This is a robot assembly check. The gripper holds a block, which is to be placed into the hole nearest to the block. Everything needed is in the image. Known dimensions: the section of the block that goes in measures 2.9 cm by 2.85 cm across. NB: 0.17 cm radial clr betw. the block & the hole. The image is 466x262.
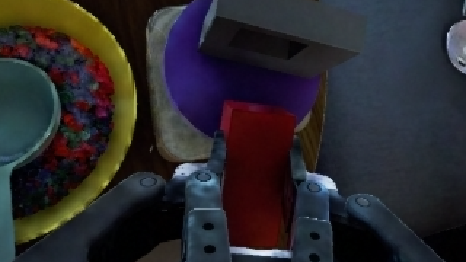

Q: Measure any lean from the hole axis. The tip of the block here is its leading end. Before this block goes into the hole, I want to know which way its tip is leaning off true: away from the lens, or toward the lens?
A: Toward the lens

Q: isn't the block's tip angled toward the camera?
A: yes

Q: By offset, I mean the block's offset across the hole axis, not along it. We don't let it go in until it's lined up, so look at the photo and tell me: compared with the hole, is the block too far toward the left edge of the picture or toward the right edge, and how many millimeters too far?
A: Toward the right edge, 1.7 mm

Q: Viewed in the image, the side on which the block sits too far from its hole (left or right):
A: Right

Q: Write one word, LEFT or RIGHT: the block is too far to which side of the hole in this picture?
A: RIGHT
